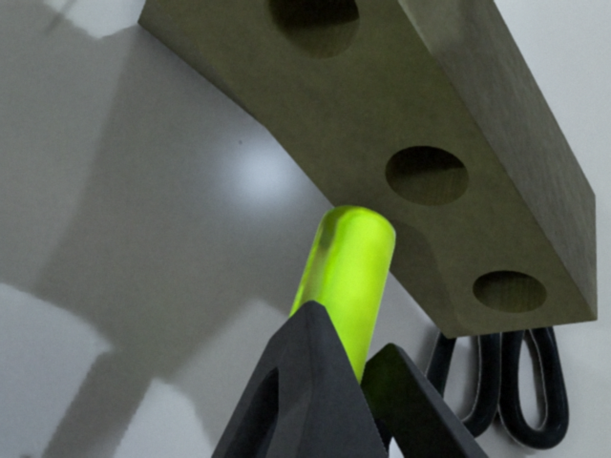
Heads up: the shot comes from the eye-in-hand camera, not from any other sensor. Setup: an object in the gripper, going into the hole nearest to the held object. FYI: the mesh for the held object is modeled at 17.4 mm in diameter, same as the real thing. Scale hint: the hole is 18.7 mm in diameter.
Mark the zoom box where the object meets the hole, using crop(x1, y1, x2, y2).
crop(180, 20, 520, 360)
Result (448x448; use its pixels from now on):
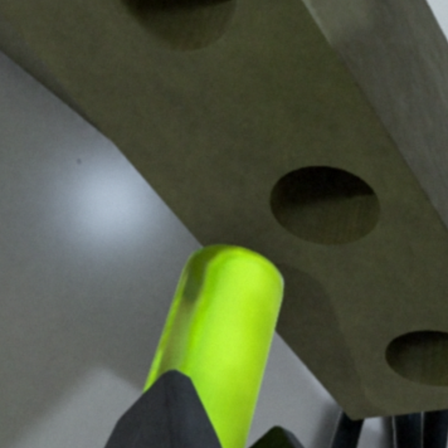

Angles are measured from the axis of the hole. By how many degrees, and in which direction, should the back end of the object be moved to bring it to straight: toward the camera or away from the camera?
7°, toward the camera

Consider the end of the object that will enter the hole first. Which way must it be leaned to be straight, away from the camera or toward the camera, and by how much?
Away from the camera, 7°

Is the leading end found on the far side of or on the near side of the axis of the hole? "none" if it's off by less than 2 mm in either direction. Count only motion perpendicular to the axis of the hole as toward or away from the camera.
far side

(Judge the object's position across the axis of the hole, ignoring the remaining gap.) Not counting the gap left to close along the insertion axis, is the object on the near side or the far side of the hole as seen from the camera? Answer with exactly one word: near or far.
far

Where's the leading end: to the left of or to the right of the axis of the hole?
left
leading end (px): x=236, y=271
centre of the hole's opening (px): x=324, y=207
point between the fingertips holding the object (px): x=205, y=423
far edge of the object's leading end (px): x=231, y=295
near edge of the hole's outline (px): x=336, y=167
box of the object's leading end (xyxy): [188, 241, 284, 298]
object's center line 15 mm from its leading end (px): x=214, y=346
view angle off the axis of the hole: 45 deg
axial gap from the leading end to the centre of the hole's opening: 11.4 mm
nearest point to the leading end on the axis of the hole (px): x=313, y=256
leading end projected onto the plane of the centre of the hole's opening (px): x=249, y=223
